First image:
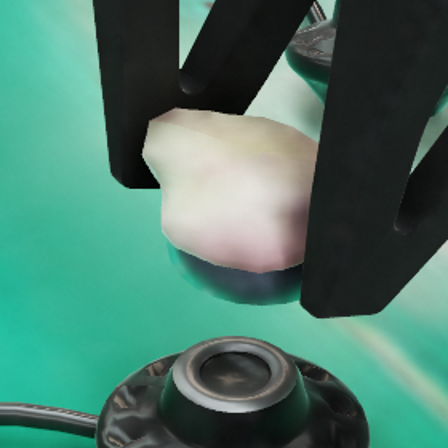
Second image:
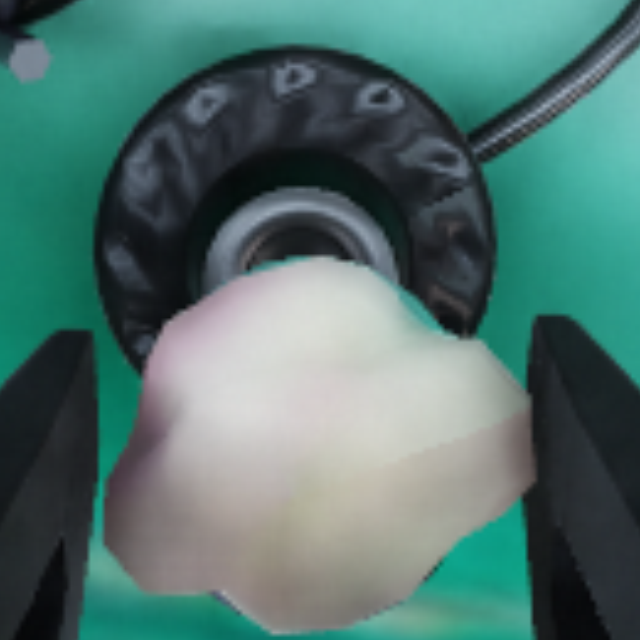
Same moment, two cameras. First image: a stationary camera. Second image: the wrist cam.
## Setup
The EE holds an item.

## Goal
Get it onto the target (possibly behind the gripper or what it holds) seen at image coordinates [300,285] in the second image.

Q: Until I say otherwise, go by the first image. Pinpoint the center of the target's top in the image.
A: x=235, y=369

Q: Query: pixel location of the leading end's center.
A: x=258, y=246

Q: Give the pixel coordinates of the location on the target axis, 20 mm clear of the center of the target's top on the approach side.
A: x=236, y=256

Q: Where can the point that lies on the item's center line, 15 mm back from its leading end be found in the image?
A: x=260, y=159

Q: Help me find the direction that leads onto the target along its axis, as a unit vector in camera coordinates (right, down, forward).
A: [-0.12, 0.76, 0.64]

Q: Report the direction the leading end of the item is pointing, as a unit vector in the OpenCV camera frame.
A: [-0.13, 0.70, 0.70]

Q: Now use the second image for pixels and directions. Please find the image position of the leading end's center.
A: x=310, y=417

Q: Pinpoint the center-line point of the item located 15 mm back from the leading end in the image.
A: x=306, y=495

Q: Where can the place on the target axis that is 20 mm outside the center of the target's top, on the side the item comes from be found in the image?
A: x=310, y=367

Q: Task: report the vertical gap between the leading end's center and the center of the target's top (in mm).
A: 20 mm

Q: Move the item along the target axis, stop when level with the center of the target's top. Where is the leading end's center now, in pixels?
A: x=300, y=329

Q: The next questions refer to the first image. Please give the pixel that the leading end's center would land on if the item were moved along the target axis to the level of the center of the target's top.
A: x=256, y=358

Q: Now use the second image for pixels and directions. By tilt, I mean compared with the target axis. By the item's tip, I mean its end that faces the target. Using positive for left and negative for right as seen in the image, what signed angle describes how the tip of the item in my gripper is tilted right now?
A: -3°

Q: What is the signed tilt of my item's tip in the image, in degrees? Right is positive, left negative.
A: 3°

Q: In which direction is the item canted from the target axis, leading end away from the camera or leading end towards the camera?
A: Away

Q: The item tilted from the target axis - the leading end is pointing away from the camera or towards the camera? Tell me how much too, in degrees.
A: Away, 4°

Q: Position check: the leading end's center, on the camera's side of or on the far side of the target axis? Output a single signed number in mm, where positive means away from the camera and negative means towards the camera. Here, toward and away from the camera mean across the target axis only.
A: 4

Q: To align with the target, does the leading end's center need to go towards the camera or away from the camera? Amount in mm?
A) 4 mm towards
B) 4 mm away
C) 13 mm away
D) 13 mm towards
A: A

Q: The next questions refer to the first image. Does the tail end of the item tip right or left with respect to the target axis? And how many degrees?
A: 0°
